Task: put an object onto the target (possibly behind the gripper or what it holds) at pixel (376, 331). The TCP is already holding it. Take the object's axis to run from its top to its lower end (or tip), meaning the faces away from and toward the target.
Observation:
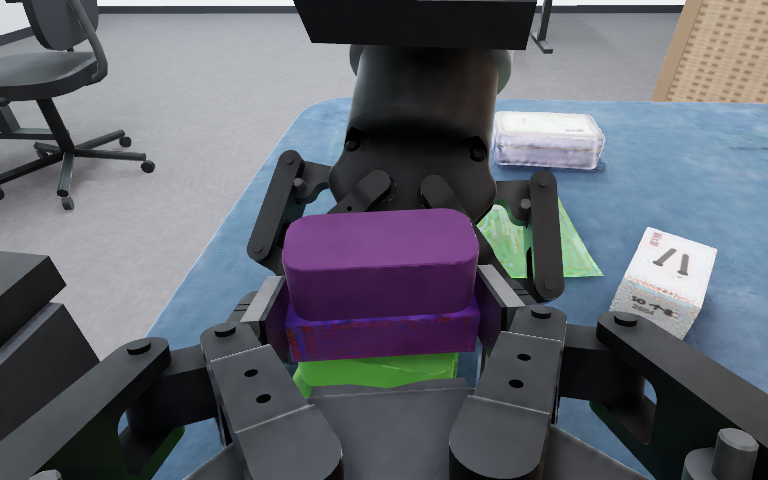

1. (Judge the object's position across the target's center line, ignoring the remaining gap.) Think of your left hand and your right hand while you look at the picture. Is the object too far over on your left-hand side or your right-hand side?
It's too far over on the right-hand side.

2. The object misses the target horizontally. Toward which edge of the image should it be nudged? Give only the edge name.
left

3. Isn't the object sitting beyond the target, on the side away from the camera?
Yes

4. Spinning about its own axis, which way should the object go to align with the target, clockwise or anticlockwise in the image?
It should go clockwise.
